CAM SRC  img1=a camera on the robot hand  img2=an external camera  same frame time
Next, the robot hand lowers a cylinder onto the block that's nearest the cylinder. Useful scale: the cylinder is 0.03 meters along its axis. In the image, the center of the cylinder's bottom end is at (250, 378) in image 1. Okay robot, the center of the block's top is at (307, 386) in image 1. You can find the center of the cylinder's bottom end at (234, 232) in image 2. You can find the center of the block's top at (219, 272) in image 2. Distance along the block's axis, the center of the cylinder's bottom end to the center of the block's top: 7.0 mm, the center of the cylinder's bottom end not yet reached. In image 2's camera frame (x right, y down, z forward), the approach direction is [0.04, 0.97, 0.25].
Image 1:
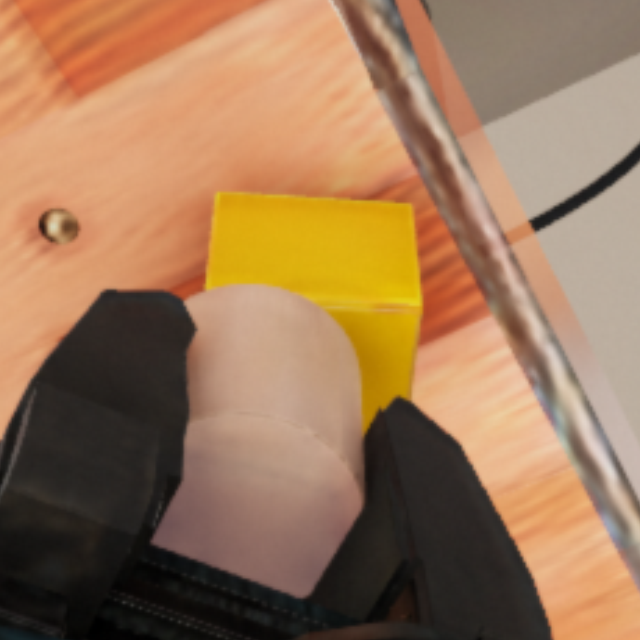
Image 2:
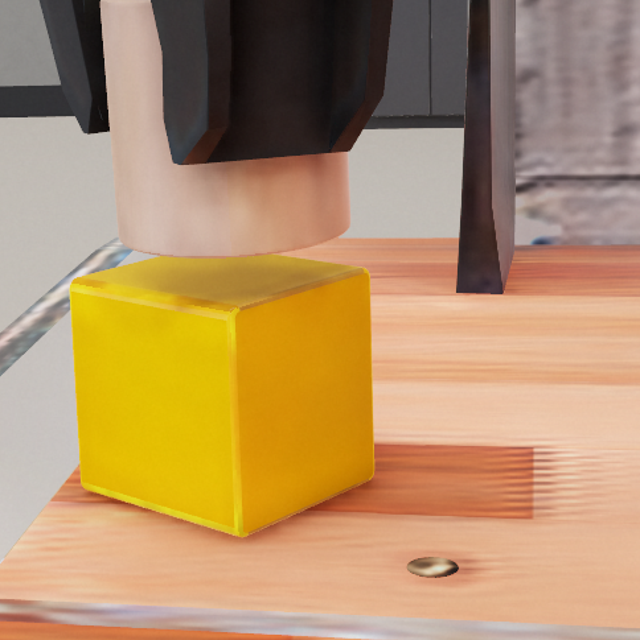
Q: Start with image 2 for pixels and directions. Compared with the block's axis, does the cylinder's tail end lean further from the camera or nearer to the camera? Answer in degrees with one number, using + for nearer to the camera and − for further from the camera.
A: 1
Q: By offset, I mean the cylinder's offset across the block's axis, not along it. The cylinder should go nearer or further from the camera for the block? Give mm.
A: Further, 9.2 mm.
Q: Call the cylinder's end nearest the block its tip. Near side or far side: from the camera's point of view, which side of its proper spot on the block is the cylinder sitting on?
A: Near side
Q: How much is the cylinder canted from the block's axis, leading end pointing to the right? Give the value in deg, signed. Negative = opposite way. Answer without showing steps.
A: 1
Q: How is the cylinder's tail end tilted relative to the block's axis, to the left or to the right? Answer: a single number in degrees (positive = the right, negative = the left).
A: -1
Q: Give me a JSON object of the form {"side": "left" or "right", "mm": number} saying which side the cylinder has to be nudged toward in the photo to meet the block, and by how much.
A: {"side": "left", "mm": 2.1}
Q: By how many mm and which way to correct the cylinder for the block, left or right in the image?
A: 2.1 mm left
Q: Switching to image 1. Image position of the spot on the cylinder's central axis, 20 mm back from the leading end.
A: (244, 467)
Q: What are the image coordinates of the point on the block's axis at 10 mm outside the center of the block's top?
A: (306, 428)
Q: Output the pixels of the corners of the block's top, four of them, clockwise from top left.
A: (202, 292), (424, 305), (403, 472), (198, 460)
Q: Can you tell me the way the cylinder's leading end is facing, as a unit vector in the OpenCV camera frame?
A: [-0.01, -0.57, 0.82]
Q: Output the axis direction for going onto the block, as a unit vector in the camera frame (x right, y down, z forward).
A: [0.00, -0.59, 0.81]
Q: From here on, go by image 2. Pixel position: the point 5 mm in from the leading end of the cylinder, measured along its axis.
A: (232, 193)
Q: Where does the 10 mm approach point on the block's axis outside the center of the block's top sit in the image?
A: (216, 197)
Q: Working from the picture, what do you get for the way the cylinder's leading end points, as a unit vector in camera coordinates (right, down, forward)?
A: [0.06, 0.96, 0.27]
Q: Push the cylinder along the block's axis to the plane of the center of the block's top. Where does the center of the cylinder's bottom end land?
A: (236, 287)
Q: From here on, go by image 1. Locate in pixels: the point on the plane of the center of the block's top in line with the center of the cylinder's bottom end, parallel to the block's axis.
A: (252, 349)
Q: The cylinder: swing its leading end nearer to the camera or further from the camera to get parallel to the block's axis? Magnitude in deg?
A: 2 degrees nearer
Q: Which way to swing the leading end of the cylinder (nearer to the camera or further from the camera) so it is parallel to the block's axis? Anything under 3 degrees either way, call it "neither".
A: neither
